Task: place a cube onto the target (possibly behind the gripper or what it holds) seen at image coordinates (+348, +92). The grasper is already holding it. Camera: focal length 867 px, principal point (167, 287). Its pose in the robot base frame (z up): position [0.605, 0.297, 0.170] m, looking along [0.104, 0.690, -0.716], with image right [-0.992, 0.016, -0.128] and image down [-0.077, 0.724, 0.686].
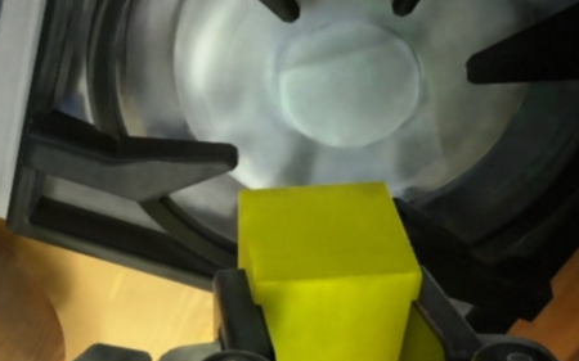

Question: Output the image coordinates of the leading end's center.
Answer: (307, 242)
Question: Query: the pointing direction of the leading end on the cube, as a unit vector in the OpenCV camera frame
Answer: [-0.04, -0.66, 0.75]
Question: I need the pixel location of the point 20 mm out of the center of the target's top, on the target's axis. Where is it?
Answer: (350, 144)
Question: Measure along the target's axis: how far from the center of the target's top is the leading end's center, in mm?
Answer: 30.6 mm
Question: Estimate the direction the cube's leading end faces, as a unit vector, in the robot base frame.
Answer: [0.16, 0.05, -0.99]
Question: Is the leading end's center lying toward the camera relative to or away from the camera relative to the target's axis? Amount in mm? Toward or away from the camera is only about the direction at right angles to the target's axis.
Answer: Away, 16.7 mm
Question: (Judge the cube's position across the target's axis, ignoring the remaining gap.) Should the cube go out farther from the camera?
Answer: No
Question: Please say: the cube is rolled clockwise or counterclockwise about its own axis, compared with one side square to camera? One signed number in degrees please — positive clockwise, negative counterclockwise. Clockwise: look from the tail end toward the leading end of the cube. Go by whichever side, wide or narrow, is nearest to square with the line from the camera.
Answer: 14.2
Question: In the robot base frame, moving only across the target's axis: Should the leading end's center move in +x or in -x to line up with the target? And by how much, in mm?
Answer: -x, 6.8 mm
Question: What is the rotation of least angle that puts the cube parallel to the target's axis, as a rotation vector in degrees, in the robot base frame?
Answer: [-3, 9, 0]
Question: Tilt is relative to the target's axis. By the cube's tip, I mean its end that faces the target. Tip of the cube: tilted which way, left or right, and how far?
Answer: 9.7° to the left
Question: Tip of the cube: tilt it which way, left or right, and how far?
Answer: 9.7° to the right
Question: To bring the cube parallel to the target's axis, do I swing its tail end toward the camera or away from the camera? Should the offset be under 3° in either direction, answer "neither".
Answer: neither
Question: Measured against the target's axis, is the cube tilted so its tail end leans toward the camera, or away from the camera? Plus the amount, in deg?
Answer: Toward, 1.5°
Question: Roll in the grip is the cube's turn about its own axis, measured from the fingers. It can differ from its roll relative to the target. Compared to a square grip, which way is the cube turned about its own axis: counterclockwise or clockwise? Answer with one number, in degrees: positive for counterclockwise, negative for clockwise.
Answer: 2.1
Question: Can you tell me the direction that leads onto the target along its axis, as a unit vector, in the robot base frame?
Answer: [0.00, 0.00, -1.00]
